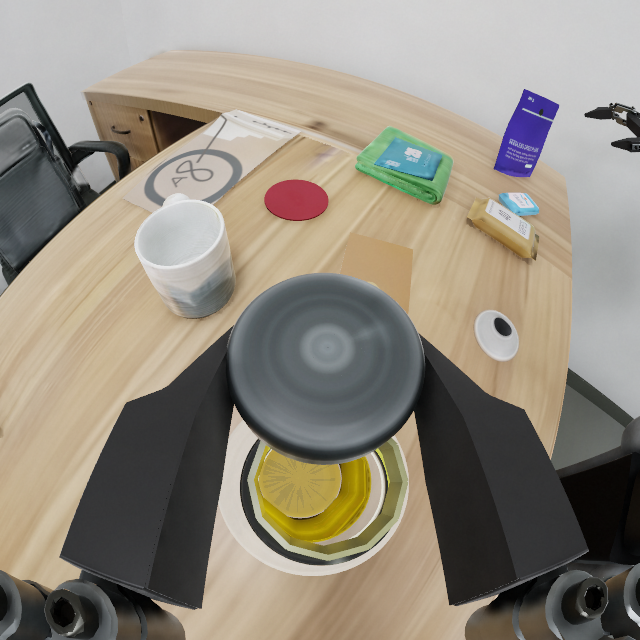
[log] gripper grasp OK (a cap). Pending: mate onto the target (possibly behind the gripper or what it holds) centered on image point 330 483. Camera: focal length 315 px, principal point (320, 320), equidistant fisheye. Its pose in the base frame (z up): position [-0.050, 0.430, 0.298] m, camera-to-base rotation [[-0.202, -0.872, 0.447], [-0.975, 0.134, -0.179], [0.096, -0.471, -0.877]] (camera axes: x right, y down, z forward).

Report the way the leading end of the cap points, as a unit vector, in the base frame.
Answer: [-0.05, -0.05, -1.00]
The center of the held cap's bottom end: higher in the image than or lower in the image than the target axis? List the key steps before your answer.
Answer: Leading end at (324, 373), target at (330, 483)
Gap along the axis ≈ 3.0 mm
Pushed straight on, it lands at (322, 377)
Its miss has a component of 107.1 px up in the image
Scale that way ≈ 4.39 px/mm
Offset = 107.1 / 4.39 = 24.4 mm
Answer: higher
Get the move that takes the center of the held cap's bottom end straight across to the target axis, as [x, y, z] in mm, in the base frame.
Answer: [-24.3, 3.3, 0.0]
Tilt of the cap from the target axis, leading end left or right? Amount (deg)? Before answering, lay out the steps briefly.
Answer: Leading end at (324, 373)
10 mm back along its center line: (326, 355)
If it were straight, that would be at (329, 357)
The difference has a component of 3.1 px left
At about 5.09 px/mm, that's 3.1 / 5.09 = 0.6 mm
Its rear end leans asin(0.6 / 10) = 3° that way, so its leading end points right
Answer: right, 3°
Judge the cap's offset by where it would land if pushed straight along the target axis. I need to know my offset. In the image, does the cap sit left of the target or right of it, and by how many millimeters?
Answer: Left of it, 1.7 mm
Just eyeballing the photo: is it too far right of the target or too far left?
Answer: It's too far left.
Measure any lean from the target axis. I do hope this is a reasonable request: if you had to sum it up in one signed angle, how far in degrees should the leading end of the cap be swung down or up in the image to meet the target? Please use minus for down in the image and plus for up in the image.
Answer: +2°
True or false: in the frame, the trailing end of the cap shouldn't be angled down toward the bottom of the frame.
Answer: False
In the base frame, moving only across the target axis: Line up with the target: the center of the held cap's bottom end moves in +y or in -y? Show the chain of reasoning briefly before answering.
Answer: Move right ≈ 1.7 mm, along [-0.20, -0.98, 0.00]
Move down in the image ≈ 24.4 mm, along [-0.98, 0.20, 0.00]
y: 1.7 × -0.98 + 24.4 × 0.2 = 3.2 mm
Answer: +y
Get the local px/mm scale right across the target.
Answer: 4.6
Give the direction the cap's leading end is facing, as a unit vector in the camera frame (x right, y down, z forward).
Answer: [-0.04, 0.51, 0.86]
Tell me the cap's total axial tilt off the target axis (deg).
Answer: 4°
